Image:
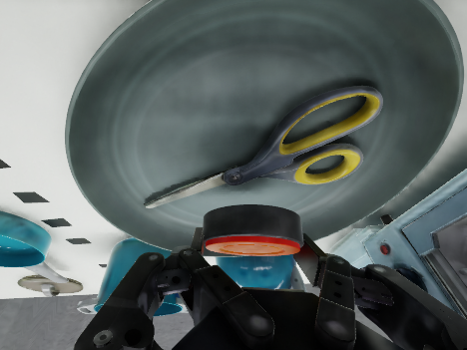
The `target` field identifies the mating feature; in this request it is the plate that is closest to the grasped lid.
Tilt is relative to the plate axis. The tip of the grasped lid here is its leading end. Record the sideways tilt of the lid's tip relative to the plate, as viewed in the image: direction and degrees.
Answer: Right, 9°
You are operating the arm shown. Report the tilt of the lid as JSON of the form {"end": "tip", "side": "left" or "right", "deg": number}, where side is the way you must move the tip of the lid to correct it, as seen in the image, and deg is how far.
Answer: {"end": "tip", "side": "left", "deg": 9}
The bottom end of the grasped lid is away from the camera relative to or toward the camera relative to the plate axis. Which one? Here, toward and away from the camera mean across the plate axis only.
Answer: away
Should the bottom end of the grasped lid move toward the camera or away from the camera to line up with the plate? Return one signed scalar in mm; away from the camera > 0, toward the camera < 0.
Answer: -10
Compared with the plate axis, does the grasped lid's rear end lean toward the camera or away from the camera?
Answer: away
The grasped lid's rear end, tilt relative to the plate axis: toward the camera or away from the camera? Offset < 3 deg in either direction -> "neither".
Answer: away
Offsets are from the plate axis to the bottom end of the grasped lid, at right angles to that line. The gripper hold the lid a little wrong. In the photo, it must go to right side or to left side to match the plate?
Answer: Right side
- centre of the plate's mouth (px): (249, 195)
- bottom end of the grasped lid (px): (250, 219)
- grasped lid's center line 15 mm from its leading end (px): (250, 239)
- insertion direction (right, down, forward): [-0.04, -0.78, 0.63]
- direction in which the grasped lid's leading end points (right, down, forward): [0.06, -0.92, 0.39]
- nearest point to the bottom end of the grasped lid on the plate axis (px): (252, 212)
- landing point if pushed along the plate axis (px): (247, 203)
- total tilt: 17 deg
